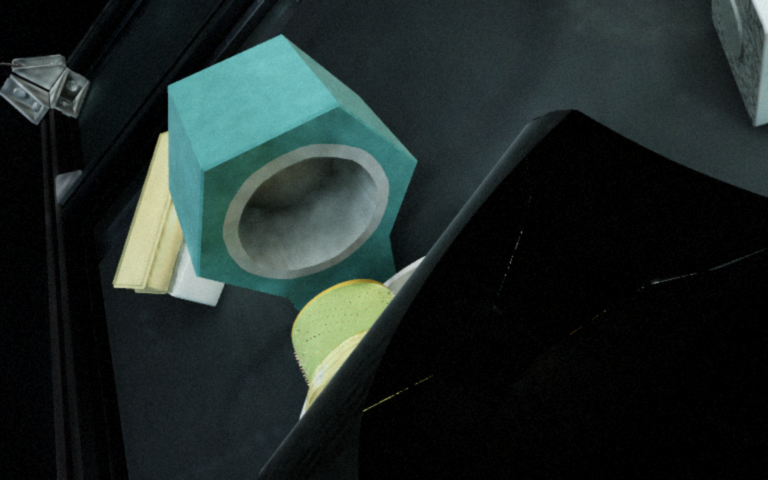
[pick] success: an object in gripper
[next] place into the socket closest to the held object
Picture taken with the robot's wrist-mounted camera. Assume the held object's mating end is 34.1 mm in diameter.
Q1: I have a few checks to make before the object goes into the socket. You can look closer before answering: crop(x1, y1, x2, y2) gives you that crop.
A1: crop(190, 150, 470, 430)
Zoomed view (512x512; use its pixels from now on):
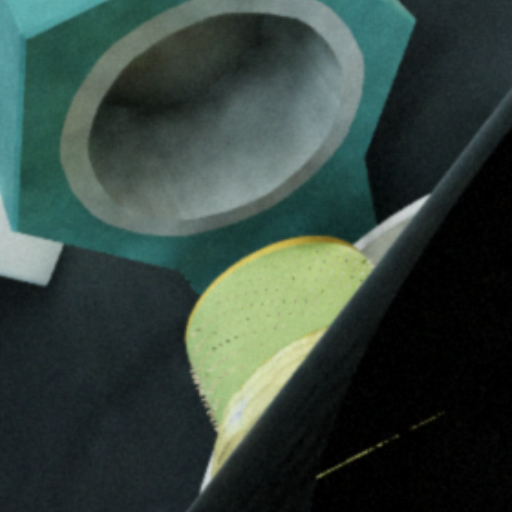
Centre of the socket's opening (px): [223, 124]
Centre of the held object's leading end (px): [279, 307]
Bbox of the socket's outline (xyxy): [88, 12, 342, 219]
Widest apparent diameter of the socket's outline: 268 px
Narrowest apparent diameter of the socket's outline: 186 px
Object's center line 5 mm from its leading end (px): [295, 337]
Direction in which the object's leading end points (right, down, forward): [-0.44, -0.61, 0.66]
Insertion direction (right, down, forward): [-0.46, -0.66, 0.59]
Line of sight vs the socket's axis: 47°
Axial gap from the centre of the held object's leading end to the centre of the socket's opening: 21.7 mm
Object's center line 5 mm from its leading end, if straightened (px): [296, 339]
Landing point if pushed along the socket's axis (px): [216, 190]
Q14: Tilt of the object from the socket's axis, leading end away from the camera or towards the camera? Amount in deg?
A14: Away, 5°
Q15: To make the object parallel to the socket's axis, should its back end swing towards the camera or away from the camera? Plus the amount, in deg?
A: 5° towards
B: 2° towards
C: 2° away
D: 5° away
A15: D
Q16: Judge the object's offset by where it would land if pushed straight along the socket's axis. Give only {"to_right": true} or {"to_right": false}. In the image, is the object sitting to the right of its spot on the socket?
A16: {"to_right": false}
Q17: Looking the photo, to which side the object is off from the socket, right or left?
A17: Left
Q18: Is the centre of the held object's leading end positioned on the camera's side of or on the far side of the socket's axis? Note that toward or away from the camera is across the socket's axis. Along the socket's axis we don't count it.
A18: Far side
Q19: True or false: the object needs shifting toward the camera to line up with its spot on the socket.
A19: True
